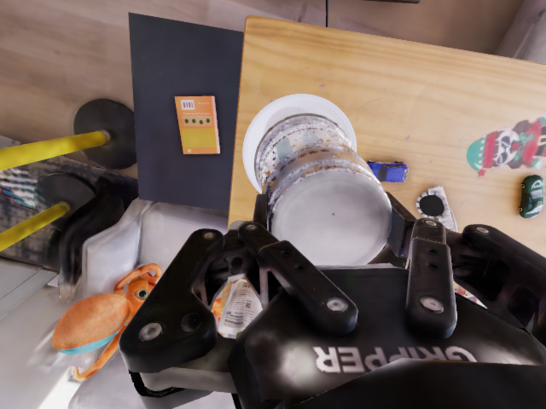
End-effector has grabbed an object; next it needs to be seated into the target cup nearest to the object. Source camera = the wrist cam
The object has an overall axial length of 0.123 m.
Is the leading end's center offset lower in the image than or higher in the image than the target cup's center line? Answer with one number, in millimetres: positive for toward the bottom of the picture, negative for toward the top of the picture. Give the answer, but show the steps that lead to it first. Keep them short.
Leading end at (304, 165), target cup at (299, 155)
Gap along the axis ≈ 20.7 mm
Pushed straight in, it lands at (301, 160)
Its miss has a component of 5.0 px toward the bottom of the picture
Scale that way ≈ 0.97 px/mm
Offset = 5.0 / 0.97 = 5.2 mm
Answer: 5.2
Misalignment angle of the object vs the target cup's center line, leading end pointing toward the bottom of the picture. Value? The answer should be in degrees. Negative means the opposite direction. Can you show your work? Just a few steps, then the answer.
Leading end at (304, 165)
50 mm back along its center line: (311, 182)
If it were straight, that would be at (310, 181)
The difference has a component of 1.5 px toward the bottom of the picture
At about 1.23 px/mm, that's 1.5 / 1.23 = 1.2 mm
Its rear end leans asin(1.2 / 50) = 1° that way, so its leading end points toward the top of the picture
Answer: -1
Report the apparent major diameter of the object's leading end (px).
102 px
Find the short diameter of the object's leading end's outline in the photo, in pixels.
96 px
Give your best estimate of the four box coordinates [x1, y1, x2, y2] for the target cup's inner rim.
[245, 97, 353, 205]
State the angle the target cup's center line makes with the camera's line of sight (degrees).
13 degrees
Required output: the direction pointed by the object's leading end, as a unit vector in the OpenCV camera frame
[0.00, -0.41, 0.91]
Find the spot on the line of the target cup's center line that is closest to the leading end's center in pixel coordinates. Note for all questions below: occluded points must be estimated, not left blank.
(301, 160)
